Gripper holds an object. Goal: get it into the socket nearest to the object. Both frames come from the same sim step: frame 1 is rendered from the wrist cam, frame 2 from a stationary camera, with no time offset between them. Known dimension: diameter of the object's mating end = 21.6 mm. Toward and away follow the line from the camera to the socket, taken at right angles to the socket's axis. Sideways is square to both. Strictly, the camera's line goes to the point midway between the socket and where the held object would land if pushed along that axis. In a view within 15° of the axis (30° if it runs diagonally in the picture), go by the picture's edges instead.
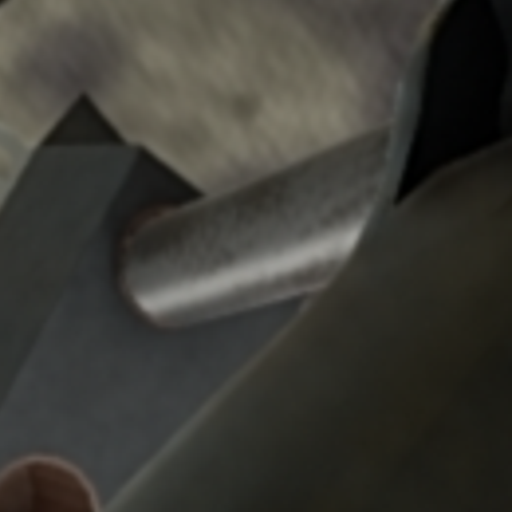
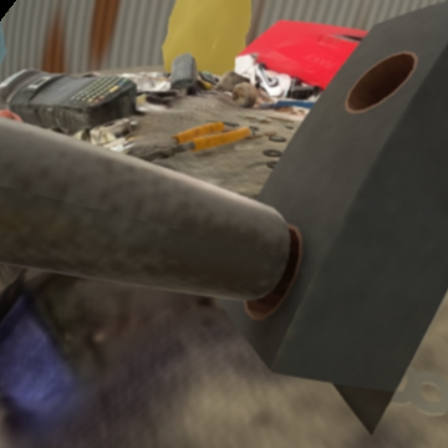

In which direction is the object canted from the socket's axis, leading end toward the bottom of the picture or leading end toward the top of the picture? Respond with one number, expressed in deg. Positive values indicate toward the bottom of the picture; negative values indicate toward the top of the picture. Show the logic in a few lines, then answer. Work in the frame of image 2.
Leading end at (261, 254)
30 mm back along its center line: (136, 222)
If it were straight, that would be at (142, 199)
The difference has a component of 23.6 px toward the bottom of the picture
At about 5.46 px/mm, that's 23.6 / 5.46 = 4.3 mm
Its rear end leans asin(4.3 / 30) = 8° that way, so its leading end points toward the top of the picture
Answer: -8
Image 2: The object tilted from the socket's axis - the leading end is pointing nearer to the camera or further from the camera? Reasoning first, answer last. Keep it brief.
If it were straight, the object would be seen about 65° from end-on
It's seen about 56° from end-on
Its rear end leans 65 - 56 = 9° nearer to the camera, so its leading end points further from the camera
Answer: Further
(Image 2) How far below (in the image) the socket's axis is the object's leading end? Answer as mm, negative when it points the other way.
-2.6
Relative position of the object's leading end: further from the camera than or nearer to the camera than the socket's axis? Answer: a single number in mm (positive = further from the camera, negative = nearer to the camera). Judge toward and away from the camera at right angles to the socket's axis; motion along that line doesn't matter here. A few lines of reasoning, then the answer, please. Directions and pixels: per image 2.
Image 2: leading end at (261, 254), socket at (269, 270)
Image 1: leading end at (169, 272), socket at (171, 266)
Let g be the gap along the axis, d the offset away from image 2's camera, and s the offset downward in image 2
s ≈ -2.6 mm
In image 2 it looks 3.1 mm out along the axis: 0.89 g + 0.46 d + 0.01 s = 3.1
In image 1 it looks -0.3 mm out along the axis: 0.55 g + 0.76 d + 0.34 s = -0.3
Solving: g = 5.0 mm, d = -2.8 mm
Answer: -2.8
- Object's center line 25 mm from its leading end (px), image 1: (234, 250)
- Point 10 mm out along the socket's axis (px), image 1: (199, 268)
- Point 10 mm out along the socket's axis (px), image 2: (234, 255)
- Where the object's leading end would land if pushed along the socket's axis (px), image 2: (278, 262)
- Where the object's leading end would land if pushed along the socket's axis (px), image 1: (155, 271)
